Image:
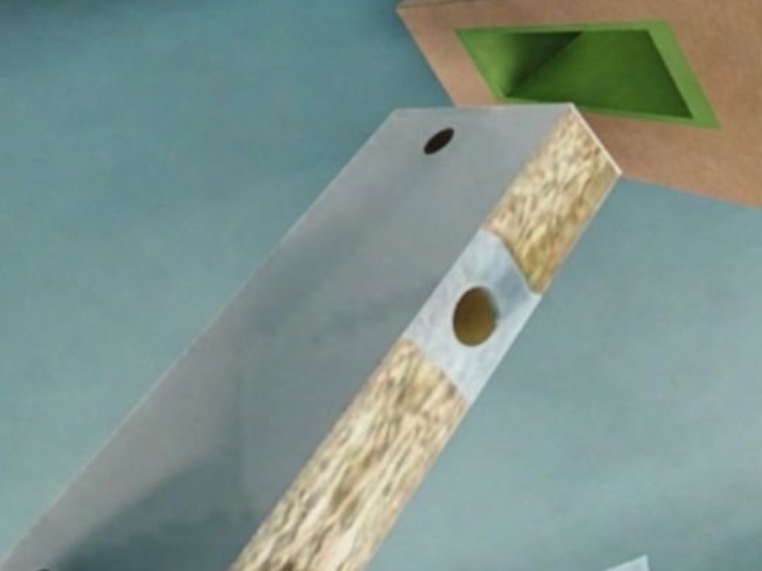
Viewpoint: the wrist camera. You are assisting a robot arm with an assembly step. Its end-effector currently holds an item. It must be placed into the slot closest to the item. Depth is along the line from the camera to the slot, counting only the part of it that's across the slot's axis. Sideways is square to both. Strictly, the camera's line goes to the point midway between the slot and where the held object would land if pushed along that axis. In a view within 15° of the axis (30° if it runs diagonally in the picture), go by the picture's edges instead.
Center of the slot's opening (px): (562, 69)
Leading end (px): (492, 136)
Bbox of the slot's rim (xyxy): [467, 29, 694, 119]
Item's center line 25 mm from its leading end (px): (413, 239)
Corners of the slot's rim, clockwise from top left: (467, 34), (647, 29), (694, 119), (504, 97)
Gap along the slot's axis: 15.4 mm
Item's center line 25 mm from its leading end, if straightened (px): (392, 222)
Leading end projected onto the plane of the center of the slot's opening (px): (548, 88)
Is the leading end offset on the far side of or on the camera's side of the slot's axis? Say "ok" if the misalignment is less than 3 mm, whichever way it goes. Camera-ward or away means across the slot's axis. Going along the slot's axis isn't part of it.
Far side
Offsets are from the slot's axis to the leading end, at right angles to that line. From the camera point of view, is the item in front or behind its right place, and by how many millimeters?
Behind, 9.2 mm
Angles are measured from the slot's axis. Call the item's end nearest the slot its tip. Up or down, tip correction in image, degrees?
Down 10°
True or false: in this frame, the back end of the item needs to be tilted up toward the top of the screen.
True
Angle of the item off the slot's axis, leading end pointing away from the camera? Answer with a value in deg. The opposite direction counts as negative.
5
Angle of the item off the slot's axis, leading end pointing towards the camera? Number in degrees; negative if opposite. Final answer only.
-5
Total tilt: 11°
